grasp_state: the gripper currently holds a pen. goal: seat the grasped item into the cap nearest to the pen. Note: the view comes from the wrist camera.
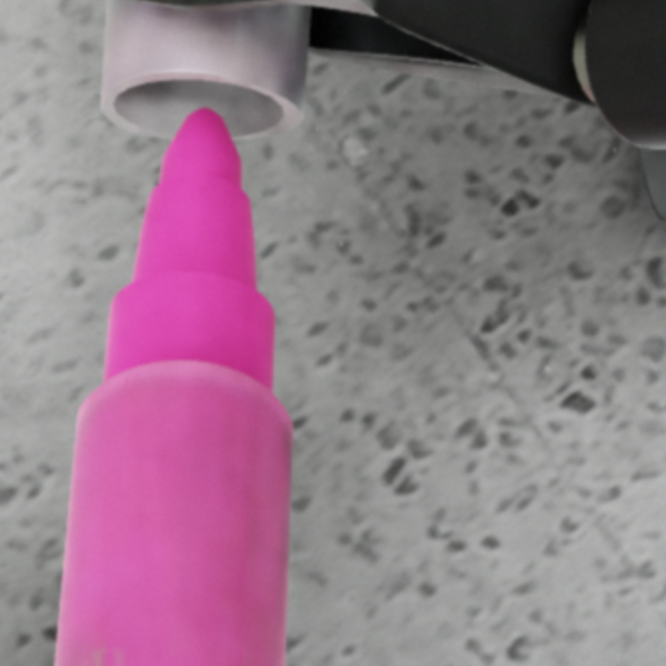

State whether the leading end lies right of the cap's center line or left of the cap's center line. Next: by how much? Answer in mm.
0.5 mm right
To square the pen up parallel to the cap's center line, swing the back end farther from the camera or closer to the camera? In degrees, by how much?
17.4° farther
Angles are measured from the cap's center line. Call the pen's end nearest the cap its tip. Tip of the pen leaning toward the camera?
No
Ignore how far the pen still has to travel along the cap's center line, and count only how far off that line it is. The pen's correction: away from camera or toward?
Away from the camera.
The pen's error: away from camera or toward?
Toward the camera.
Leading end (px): [205, 112]
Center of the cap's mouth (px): [198, 109]
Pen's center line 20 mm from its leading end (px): [190, 351]
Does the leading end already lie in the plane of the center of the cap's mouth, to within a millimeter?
Yes
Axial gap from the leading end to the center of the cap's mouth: 0.5 mm
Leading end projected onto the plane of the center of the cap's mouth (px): [205, 105]
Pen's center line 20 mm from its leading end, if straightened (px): [188, 382]
